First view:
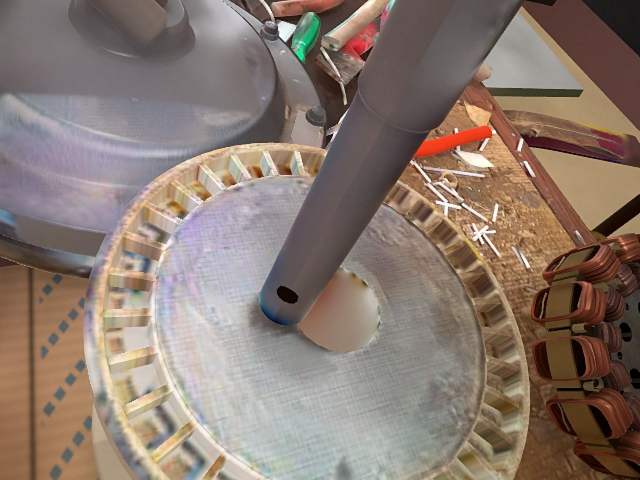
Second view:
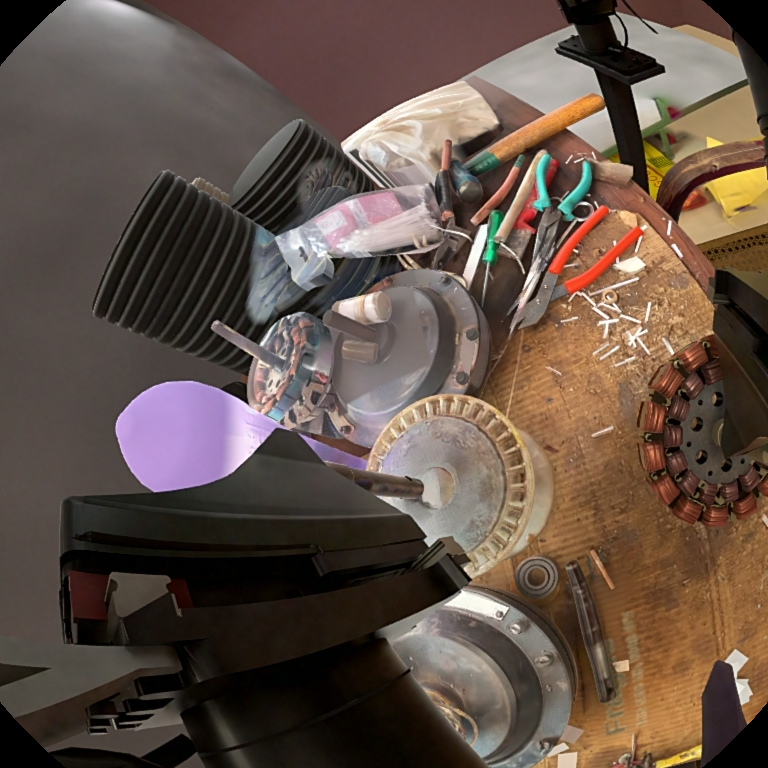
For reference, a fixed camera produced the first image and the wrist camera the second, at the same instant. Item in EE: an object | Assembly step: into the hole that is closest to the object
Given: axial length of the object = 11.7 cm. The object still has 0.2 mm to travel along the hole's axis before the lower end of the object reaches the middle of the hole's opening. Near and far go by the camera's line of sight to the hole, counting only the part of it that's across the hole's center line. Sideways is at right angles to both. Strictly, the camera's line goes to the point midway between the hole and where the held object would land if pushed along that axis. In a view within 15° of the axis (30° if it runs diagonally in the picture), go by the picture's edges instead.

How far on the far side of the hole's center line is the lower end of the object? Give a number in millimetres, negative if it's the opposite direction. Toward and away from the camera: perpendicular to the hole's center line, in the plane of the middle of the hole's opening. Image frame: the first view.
-9.2
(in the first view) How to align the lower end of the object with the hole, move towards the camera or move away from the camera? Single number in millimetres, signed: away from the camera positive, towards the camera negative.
9.2
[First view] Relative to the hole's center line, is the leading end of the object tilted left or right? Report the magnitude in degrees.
right, 1°
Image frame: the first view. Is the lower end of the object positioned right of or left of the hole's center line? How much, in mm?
left, 12.2 mm
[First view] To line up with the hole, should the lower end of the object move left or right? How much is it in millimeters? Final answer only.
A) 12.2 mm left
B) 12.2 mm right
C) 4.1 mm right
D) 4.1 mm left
B
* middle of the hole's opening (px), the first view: (335, 305)
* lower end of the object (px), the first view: (284, 302)
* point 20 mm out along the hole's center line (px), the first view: (365, 268)
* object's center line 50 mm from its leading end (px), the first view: (356, 176)
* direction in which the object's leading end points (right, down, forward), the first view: [-0.33, 0.58, 0.75]
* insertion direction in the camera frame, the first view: [-0.34, 0.57, 0.75]
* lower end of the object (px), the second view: (415, 488)
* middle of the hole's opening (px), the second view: (435, 487)
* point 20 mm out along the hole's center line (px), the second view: (419, 485)
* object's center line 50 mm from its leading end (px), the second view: (366, 482)
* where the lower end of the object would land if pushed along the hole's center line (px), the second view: (415, 488)
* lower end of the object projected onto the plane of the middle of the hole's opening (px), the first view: (283, 302)
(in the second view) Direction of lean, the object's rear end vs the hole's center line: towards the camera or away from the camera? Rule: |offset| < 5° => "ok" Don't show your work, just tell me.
ok
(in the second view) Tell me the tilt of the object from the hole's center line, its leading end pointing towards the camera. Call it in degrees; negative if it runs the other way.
1
